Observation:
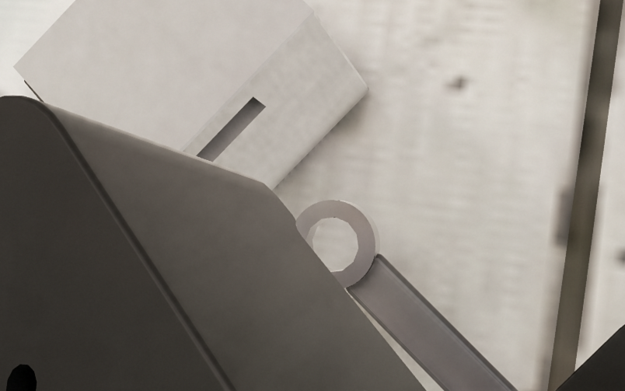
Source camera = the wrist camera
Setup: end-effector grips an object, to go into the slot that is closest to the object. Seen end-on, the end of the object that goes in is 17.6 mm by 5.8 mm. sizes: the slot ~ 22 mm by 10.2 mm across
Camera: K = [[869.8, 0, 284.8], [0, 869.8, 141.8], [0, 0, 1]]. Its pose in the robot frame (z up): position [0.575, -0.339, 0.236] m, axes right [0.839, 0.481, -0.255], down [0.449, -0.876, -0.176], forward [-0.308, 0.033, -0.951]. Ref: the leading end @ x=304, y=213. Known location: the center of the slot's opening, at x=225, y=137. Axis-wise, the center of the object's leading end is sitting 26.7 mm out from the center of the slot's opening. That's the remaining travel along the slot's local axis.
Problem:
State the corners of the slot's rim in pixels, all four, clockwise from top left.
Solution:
x=253, y=96, x=266, y=106, x=199, y=175, x=182, y=169

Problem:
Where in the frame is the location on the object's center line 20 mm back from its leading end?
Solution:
x=375, y=283

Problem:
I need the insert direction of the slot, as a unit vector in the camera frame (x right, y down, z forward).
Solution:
[-0.67, -0.68, 0.30]

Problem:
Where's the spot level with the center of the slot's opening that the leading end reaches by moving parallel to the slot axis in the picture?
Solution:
x=219, y=126

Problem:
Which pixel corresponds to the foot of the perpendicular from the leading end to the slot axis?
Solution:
x=307, y=222

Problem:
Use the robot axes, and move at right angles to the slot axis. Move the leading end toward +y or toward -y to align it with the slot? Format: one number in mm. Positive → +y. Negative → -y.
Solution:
-1.5

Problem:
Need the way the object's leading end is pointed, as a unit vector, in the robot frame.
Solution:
[-0.96, 0.26, 0.06]

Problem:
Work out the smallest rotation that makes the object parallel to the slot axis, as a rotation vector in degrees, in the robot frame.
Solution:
[-1, -3, -1]

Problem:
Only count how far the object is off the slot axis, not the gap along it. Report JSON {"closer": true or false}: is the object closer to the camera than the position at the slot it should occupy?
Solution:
{"closer": true}

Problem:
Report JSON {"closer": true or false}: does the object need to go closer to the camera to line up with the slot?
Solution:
{"closer": false}

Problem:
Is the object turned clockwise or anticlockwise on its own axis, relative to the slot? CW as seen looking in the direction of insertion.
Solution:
anticlockwise

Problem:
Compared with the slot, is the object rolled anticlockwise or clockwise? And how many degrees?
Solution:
5 degrees anticlockwise

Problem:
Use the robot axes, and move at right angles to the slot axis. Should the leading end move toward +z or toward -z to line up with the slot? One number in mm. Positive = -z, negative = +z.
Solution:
7.1

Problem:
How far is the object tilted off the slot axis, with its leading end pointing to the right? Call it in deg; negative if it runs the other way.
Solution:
-1
